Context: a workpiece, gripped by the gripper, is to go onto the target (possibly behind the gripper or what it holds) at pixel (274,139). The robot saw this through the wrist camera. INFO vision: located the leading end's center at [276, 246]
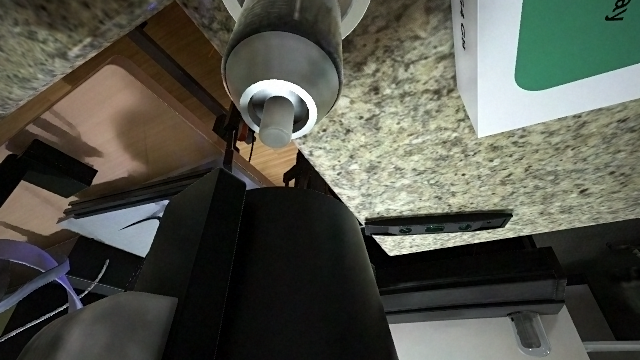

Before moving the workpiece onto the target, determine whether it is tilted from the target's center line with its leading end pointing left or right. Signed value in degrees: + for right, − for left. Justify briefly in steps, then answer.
Leading end at [276, 246]
20 mm back along its center line: [278, 313]
If it were straight, that would be at [268, 319]
The difference has a component of 9.5 px right
At about 3.93 px/mm, that's 9.5 / 3.93 = 2.4 mm
Its back end leans asin(2.4 / 20) = 7° that way, so its leading end points left
Answer: -7
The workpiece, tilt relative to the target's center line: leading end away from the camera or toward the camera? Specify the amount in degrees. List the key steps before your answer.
If it were straight, the workpiece would be seen about 68° from end-on
It's seen about 56° from end-on
Its back end leans 68 - 56 = 12° toward the camera, so its leading end points away from the camera
Answer: Away, 12°
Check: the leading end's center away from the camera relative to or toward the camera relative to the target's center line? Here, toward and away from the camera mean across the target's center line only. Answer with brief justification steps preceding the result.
Leading end at [276, 246], target at [274, 139]
Gap along the axis ≈ 38.1 mm
Pushed straight on, it lands at [287, 151]
Its miss has a component of 10.5 px away from the camera
Scale that way ≈ 1.82 px/mm
Offset = 10.5 / 1.82 = 5.8 mm
Answer: Away
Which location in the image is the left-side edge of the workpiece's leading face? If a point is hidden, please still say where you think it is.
[184, 246]
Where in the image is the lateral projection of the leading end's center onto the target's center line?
[259, 236]
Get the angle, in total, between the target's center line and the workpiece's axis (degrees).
14°
